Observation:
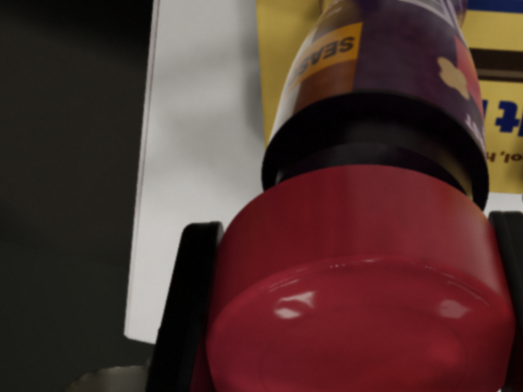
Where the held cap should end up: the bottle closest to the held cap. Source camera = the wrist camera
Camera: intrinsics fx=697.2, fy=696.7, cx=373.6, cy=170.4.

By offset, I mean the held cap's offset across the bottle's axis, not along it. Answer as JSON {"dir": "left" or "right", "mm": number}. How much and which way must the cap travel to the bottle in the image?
{"dir": "right", "mm": 1}
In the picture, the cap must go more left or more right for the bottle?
More right
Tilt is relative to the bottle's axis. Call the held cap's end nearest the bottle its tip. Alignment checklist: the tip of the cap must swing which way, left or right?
right
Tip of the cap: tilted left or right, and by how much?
Left by 7°
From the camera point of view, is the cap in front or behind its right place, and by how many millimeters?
In front, 7 mm
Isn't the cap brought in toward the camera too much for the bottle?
Yes
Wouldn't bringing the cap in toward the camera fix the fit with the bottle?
No
